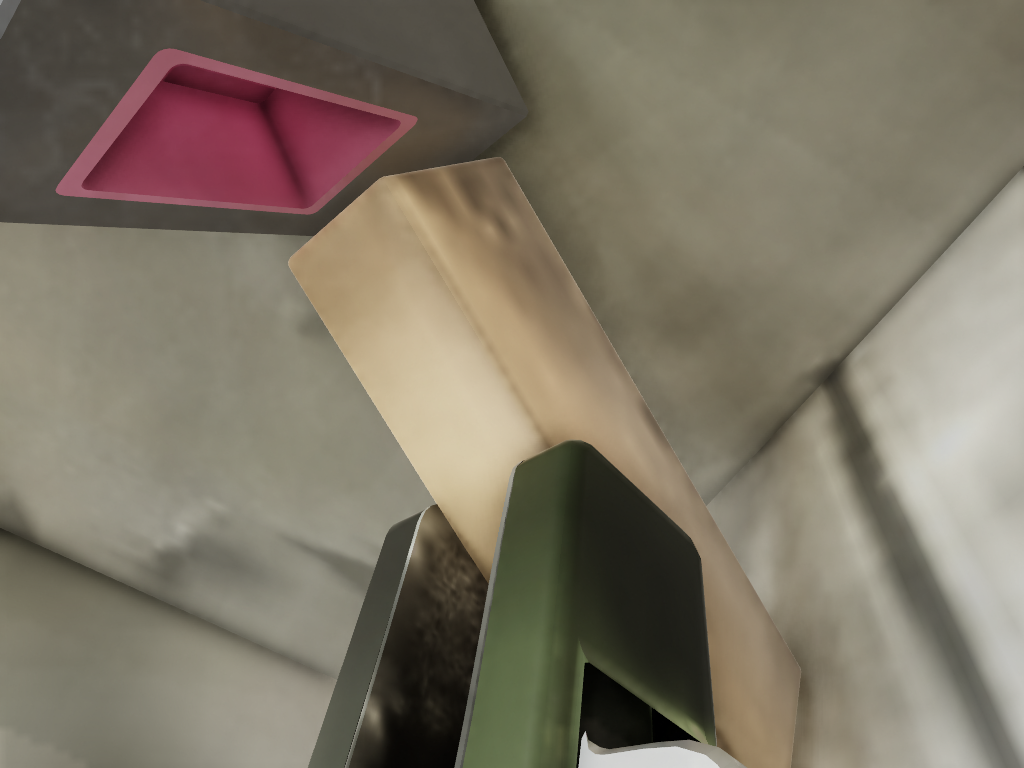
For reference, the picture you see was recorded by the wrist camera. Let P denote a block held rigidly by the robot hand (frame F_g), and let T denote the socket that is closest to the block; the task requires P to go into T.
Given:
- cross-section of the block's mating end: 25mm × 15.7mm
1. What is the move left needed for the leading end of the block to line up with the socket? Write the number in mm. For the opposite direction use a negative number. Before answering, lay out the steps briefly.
Leading end at (401,203), socket at (257,152)
Gap along the axis ≈ 6.7 mm
Pushed straight in, it lands at (376,149)
Its miss has a component of 109.1 px right
Scale that way ≈ 9.84 px/mm
Offset = 109.1 / 9.84 = 11.1 mm
Answer: 11.1

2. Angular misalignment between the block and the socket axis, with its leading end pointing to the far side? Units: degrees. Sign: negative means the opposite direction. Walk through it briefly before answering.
If it were straight, the block would be seen about 67° from end-on
It's seen about 78° from end-on
Its tail end leans 78 - 67 = 11° to the far side, so its leading end points to the near side
Answer: -11

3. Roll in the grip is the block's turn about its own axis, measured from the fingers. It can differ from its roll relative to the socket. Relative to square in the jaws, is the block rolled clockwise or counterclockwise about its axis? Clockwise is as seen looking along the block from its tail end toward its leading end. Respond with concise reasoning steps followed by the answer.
Across its leading end, its midline runs from (357,239) to (450,161)
Square in the fingers, that would run from (356,240) to (451,161)
So it's rolled about 2° counterclockwise
Answer: counterclockwise

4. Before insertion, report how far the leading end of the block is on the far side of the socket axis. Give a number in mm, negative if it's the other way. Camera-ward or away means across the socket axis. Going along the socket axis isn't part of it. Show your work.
Leading end at (401,203), socket at (257,152)
Gap along the axis ≈ 6.7 mm
Pushed straight in, it lands at (376,149)
Its miss has a component of 41.7 px to the far side
Scale that way ≈ 5.07 px/mm
Offset = 41.7 / 5.07 = 8.2 mm
Answer: 8.2

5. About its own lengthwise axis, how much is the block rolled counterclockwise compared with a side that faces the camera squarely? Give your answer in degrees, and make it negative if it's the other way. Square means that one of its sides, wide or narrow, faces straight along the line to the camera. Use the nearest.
33

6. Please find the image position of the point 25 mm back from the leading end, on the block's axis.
(523,397)

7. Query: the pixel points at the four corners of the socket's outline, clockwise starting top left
(173,60), (404,121), (309,209), (77,189)

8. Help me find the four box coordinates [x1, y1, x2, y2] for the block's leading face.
[281, 153, 502, 262]

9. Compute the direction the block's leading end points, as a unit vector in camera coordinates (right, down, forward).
[-0.53, -0.84, -0.09]

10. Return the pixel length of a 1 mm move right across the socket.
10.6

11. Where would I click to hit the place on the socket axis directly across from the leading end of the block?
(284,213)

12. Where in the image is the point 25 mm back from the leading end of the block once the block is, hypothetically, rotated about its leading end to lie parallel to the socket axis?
(498,412)

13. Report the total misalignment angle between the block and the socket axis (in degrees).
13
